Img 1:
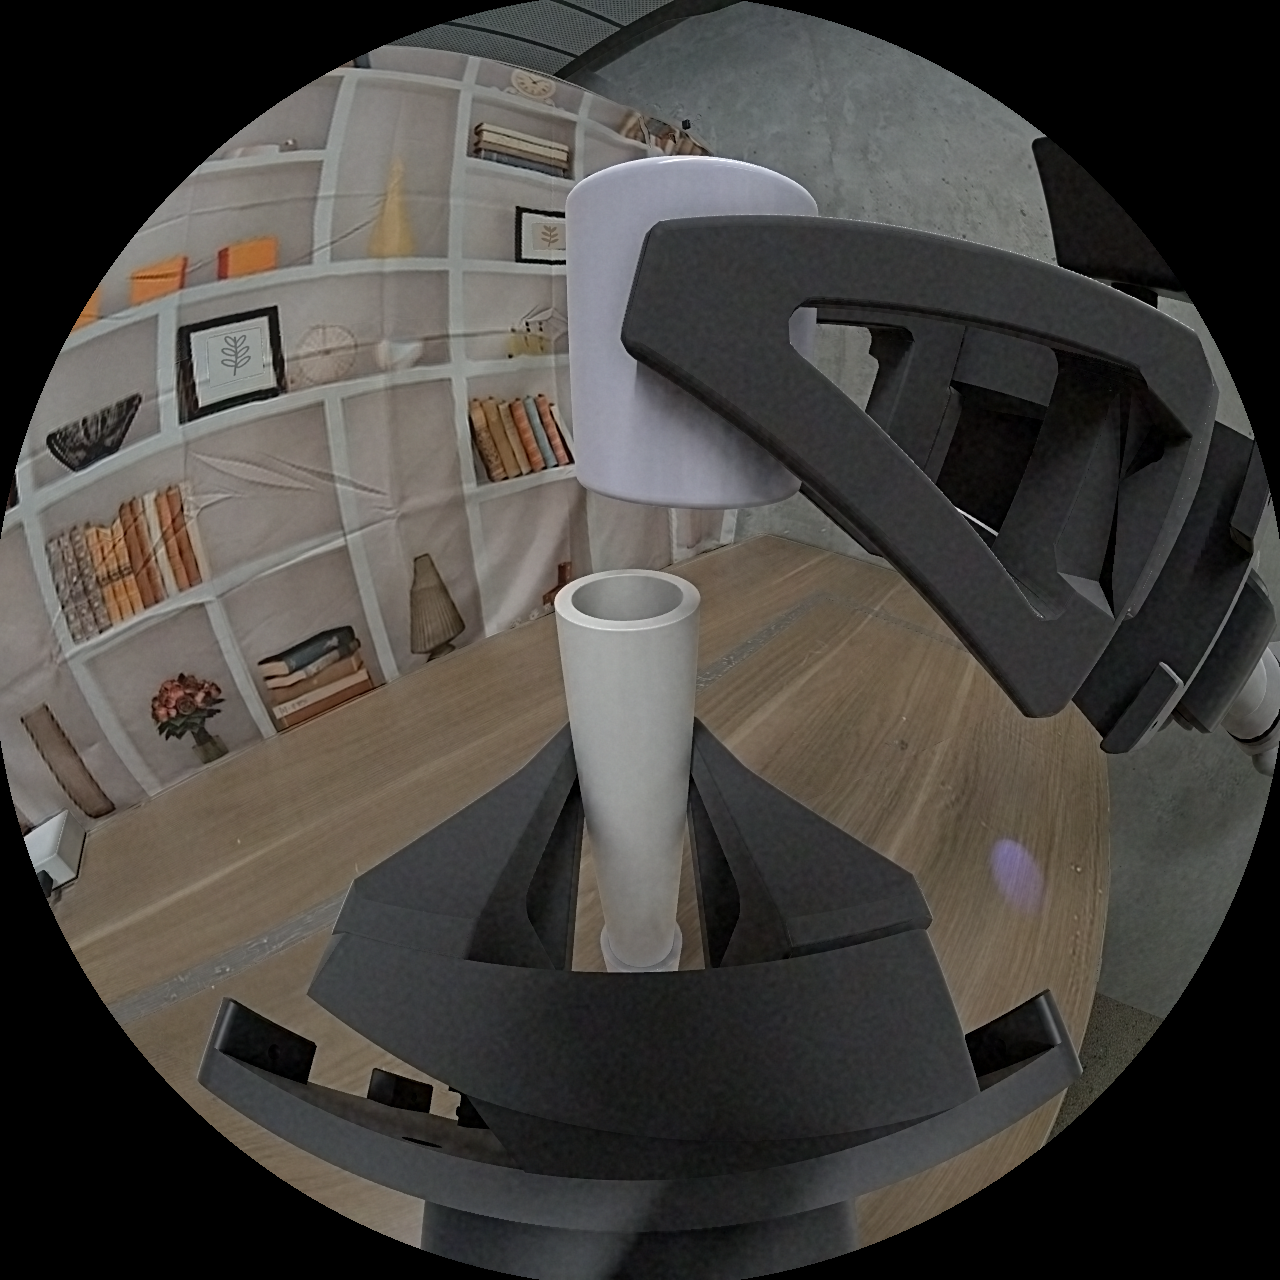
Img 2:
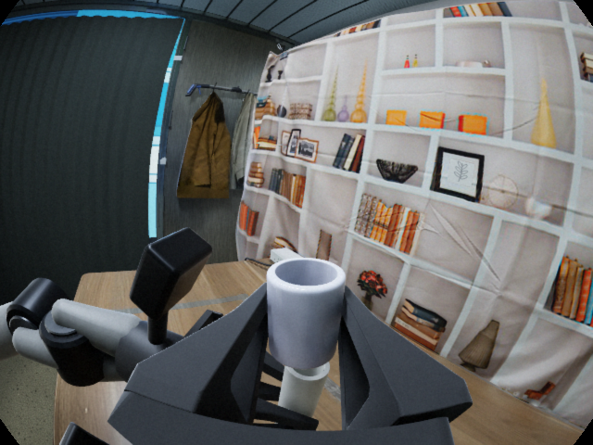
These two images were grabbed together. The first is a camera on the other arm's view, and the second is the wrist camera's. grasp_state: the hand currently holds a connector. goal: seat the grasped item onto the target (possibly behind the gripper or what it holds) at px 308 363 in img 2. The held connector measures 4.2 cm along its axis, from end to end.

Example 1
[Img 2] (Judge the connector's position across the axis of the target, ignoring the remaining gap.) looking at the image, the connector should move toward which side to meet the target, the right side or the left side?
the right side
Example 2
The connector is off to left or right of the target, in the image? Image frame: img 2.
Left
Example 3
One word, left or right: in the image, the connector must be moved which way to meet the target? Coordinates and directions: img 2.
right
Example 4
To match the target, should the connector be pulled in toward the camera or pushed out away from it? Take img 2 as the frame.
Pushed out
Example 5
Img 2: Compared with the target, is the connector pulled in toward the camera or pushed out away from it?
Pulled in
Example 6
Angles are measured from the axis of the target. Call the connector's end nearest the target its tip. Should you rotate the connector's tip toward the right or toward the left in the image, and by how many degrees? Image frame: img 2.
Toward the left, 6°
